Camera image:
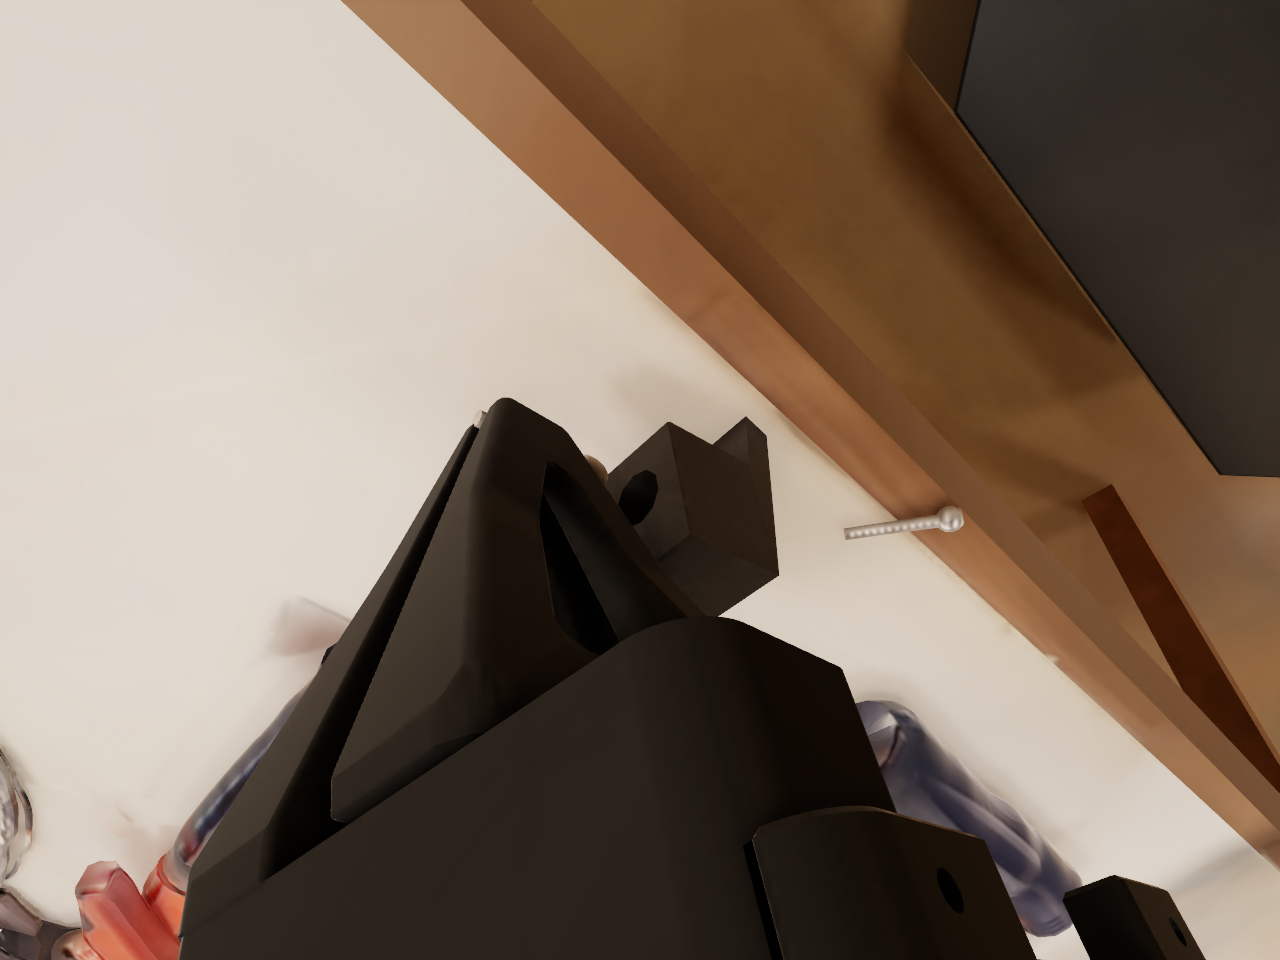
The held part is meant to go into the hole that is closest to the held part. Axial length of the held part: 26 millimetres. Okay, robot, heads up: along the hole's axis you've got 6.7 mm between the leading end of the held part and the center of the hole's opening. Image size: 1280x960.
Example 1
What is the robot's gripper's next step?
Shift the held part 2.9 mm towards the camera. Then slide it straight in.

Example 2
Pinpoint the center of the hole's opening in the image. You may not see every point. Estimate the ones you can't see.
(637,498)

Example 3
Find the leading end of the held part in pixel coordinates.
(601,480)

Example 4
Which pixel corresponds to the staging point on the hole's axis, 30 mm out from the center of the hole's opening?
(497,433)

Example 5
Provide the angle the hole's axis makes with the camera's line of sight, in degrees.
56

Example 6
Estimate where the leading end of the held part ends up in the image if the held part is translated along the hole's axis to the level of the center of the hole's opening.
(629,494)

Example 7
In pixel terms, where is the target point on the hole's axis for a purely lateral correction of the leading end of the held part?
(608,485)

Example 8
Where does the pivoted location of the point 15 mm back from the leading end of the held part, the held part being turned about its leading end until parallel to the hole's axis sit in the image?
(532,449)

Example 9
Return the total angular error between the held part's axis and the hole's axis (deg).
1
